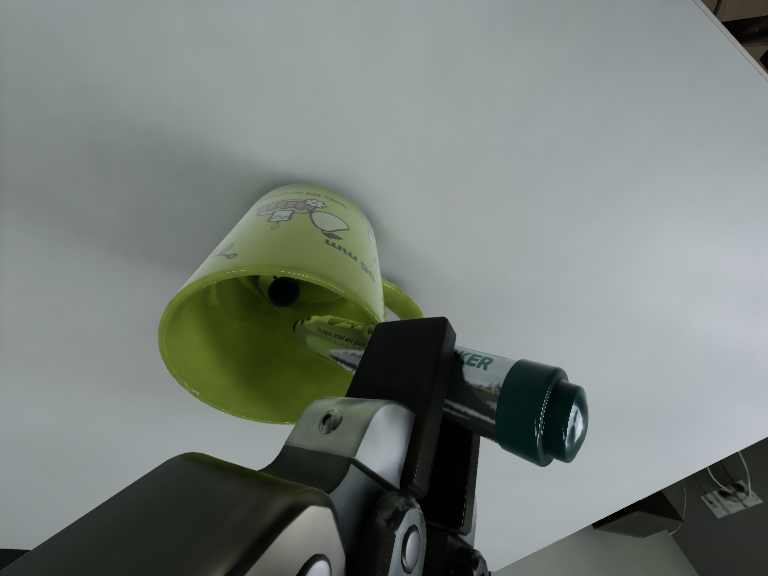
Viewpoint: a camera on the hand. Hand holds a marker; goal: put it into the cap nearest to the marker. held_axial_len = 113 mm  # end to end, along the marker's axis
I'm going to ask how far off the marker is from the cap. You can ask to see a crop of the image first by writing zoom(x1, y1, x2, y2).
zoom(210, 250, 350, 390)
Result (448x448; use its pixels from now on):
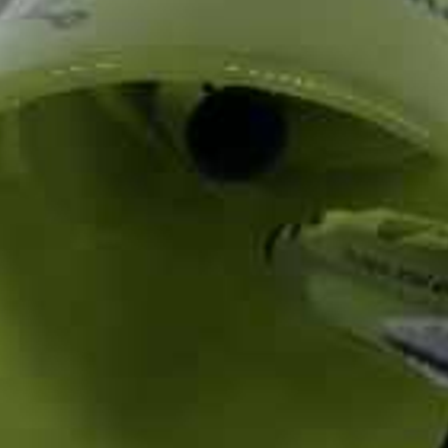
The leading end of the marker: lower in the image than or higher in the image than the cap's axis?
Lower
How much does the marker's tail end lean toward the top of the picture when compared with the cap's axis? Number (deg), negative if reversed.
+6
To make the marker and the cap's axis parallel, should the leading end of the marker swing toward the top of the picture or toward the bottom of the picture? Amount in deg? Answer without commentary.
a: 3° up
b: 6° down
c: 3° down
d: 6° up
d
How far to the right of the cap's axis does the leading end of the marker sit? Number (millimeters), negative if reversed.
-5.7
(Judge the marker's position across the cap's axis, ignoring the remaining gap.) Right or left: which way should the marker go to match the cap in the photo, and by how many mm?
Right, 5.7 mm
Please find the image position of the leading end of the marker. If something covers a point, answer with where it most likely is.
(275, 243)
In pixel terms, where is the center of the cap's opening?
(237, 134)
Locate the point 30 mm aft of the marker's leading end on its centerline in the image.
(393, 285)
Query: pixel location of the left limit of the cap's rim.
(192, 141)
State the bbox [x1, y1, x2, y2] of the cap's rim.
[192, 91, 280, 176]
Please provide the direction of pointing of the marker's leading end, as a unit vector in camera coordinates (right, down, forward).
[-0.69, -0.08, 0.72]
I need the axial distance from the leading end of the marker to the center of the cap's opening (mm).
35.7 mm
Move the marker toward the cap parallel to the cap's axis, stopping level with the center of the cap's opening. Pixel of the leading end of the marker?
(207, 179)
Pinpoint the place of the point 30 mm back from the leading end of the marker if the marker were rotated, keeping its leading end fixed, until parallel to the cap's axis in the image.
(358, 322)
